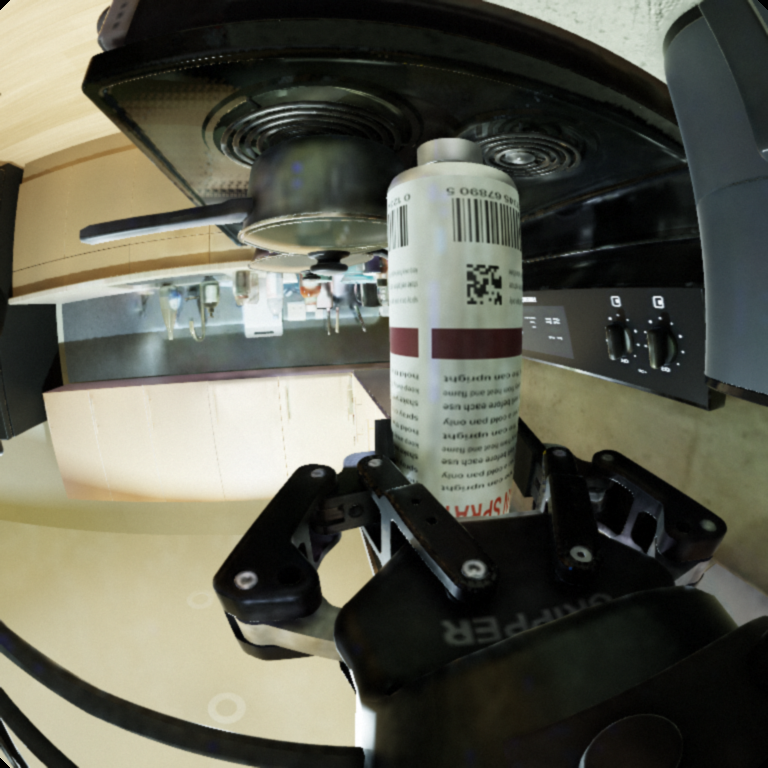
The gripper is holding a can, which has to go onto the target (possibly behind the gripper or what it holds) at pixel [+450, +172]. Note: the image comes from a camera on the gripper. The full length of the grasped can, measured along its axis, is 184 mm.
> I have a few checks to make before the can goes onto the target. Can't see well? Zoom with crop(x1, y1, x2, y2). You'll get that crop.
crop(300, 140, 620, 460)
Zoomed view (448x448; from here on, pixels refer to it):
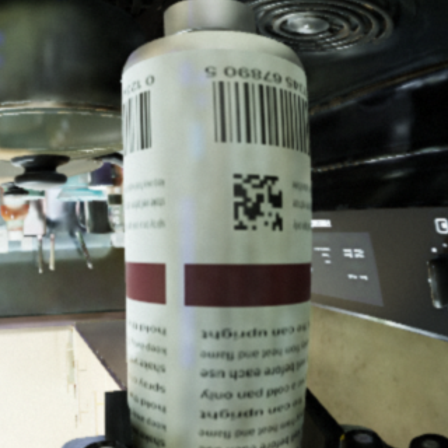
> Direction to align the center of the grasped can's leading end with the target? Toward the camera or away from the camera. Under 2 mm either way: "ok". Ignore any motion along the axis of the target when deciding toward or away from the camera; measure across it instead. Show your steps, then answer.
Leading end at [212, 61], target at [211, 45]
Gap along the axis ≈ 3.6 mm
Pushed straight on, it lands at [212, 50]
Its miss has a component of 5.3 px away from the camera
Scale that way ≈ 1.19 px/mm
Offset = 5.3 / 1.19 = 4.5 mm
So: toward
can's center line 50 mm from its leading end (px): [218, 229]
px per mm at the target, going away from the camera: 1.2
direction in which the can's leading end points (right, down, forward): [-0.02, -0.98, -0.19]
